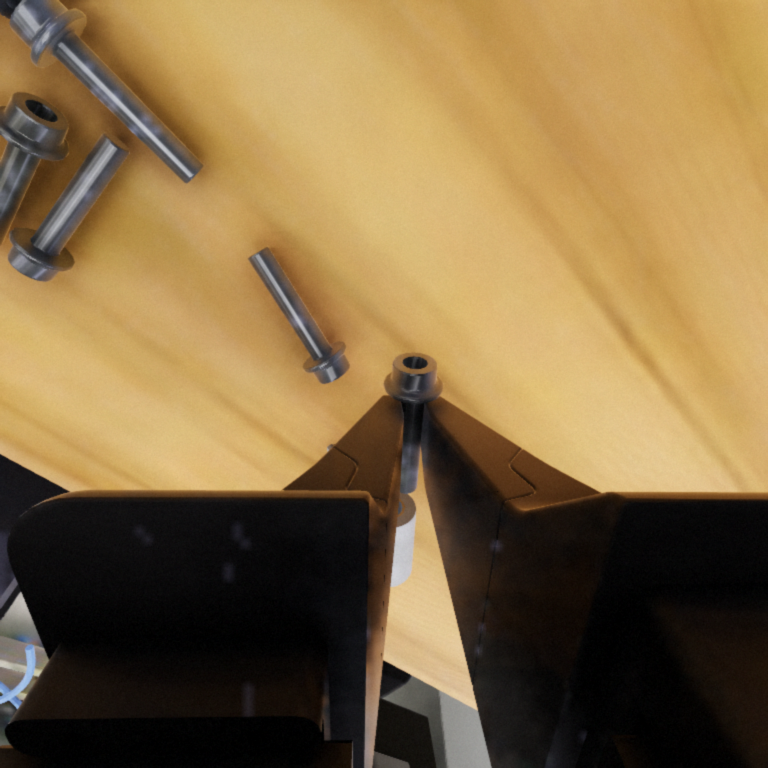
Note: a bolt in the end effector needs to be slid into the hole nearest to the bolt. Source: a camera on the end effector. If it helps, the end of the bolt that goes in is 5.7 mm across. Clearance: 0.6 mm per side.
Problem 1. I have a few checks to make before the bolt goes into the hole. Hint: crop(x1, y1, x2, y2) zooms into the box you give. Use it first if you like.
crop(300, 350, 500, 550)
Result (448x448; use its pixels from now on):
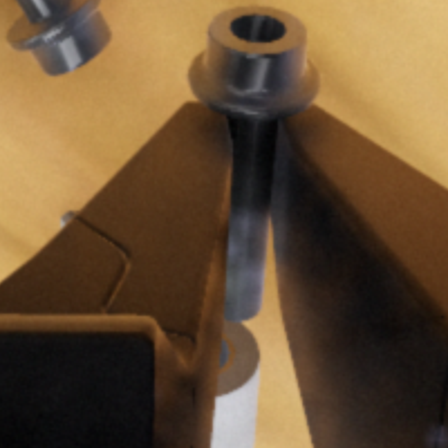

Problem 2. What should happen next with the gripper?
Move the bolt 3.9 mm left and 2.1 mm farther from the camera. Then push it straight in.
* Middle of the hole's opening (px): (201, 352)
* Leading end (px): (236, 305)
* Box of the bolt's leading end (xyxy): [210, 287, 261, 324]
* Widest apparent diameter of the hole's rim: 58 px
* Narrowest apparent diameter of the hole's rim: 43 px
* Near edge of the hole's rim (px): (199, 374)
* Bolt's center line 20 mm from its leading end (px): (247, 165)
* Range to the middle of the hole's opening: 13.2 cm
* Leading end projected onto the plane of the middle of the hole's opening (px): (232, 367)
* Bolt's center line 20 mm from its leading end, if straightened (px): (244, 164)
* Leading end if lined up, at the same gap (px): (203, 290)
